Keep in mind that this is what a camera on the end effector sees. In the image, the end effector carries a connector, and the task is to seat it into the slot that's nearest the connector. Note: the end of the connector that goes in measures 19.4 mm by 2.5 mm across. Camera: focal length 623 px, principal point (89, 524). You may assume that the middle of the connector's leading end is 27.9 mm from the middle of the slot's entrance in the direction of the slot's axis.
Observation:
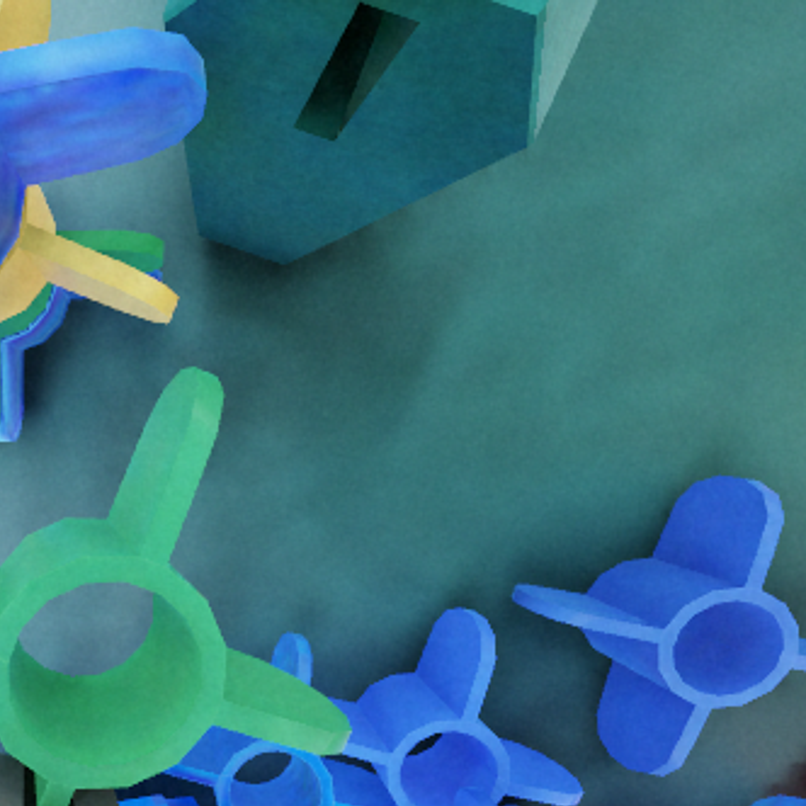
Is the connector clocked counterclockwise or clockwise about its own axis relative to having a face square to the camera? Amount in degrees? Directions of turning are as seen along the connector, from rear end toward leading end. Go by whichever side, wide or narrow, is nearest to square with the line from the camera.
Clockwise, 13.8°
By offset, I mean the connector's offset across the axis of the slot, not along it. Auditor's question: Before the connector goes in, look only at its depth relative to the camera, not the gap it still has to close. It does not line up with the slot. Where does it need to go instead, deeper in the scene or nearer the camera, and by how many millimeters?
Deeper in the scene, 2.2 mm
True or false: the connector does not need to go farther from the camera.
False
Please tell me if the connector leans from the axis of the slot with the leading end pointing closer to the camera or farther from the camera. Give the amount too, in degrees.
Farther, 5.4°
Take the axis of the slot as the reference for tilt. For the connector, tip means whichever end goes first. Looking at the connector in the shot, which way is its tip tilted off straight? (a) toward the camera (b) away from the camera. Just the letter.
b
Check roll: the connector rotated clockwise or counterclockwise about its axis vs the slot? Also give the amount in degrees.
Clockwise, 10.5°
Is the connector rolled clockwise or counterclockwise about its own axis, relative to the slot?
Clockwise
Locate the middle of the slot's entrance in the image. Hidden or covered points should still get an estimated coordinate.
(344, 84)
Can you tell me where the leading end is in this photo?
(198, 373)
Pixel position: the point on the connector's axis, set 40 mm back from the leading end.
(52, 738)
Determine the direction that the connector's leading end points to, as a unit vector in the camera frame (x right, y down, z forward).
[0.36, -0.92, -0.12]
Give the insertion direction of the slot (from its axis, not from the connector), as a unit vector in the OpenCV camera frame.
[0.33, -0.92, -0.21]
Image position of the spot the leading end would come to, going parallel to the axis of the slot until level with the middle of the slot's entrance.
(314, 61)
